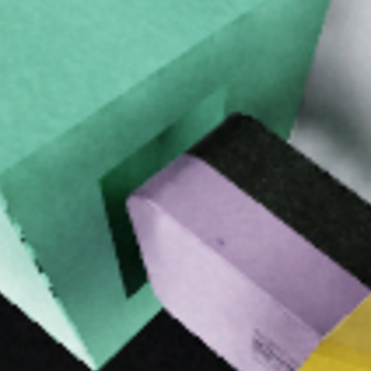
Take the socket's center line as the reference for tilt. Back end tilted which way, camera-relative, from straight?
Toward the camera.
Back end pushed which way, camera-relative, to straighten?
Away from the camera.
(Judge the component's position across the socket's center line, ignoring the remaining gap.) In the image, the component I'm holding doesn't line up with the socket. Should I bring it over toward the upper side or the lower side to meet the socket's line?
lower
